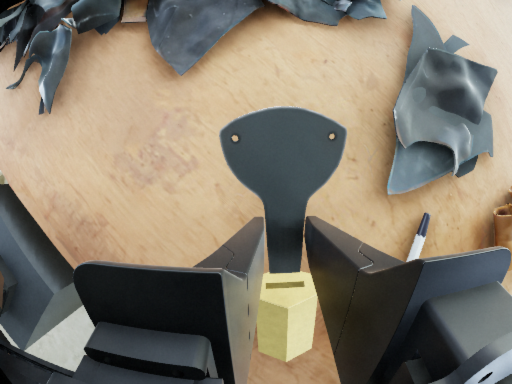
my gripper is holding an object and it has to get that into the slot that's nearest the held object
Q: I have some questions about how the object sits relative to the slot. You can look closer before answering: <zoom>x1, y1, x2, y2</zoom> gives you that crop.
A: <zoom>170, 100, 390, 320</zoom>
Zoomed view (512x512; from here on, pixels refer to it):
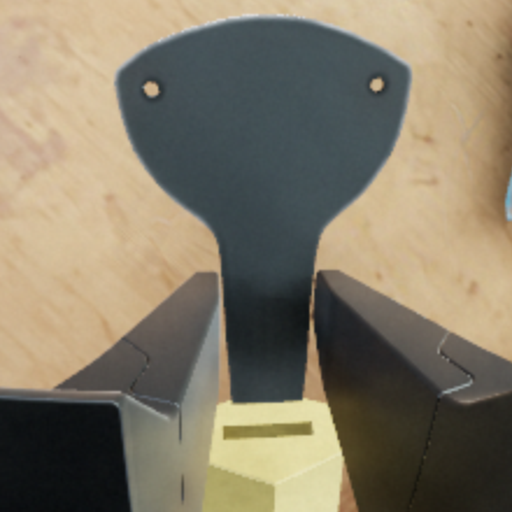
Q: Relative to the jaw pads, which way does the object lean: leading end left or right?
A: Right
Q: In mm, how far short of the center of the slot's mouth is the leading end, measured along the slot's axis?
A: 11 mm
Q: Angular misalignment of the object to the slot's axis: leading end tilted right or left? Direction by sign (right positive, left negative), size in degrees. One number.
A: 0
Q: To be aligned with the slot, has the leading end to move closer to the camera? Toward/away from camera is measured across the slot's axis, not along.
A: No
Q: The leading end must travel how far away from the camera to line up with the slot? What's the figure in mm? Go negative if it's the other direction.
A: 5
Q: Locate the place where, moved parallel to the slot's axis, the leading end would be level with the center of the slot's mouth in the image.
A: (266, 444)
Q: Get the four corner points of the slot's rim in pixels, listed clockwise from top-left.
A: (222, 426), (311, 421), (314, 434), (222, 439)
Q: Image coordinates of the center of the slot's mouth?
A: (268, 430)
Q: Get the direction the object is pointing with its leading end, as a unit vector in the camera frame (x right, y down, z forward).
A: [0.05, 0.94, 0.35]
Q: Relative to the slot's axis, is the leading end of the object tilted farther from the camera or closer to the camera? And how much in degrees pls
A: Farther, 3°
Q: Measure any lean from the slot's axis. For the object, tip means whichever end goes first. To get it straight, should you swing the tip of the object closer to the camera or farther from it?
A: closer
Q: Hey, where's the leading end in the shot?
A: (266, 401)
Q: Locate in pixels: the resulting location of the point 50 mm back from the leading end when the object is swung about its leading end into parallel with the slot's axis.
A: (264, 153)
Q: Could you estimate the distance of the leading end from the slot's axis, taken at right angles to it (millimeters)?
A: 5 mm
